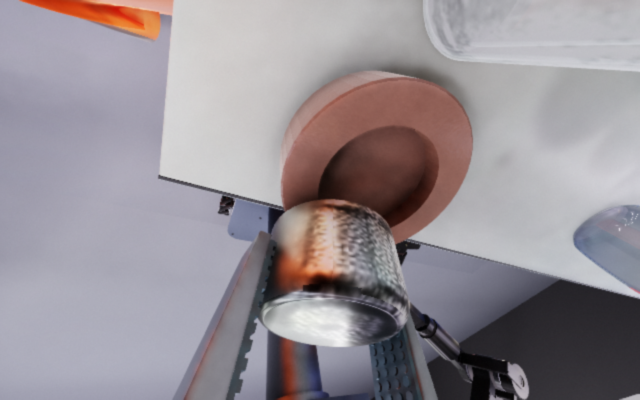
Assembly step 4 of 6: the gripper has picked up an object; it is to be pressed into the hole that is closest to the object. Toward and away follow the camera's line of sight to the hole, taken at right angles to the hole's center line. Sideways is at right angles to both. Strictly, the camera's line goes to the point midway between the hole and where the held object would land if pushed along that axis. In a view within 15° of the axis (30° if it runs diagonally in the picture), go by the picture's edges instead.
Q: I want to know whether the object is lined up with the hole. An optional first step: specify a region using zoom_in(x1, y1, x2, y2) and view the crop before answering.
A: zoom_in(150, 10, 540, 400)
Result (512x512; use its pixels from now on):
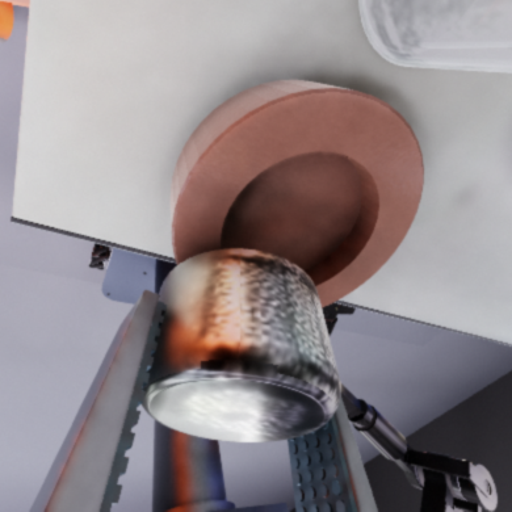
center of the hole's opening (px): [300, 234]
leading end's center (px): [237, 305]
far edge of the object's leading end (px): [263, 344]
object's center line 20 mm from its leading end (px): [236, 351]
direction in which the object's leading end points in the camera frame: [0.06, -0.66, 0.75]
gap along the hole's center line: 9 mm
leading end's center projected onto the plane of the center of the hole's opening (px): [233, 290]
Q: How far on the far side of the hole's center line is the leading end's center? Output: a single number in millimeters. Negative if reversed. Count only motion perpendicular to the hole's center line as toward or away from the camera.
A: 13
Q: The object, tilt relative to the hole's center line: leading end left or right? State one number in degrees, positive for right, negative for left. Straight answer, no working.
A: 15
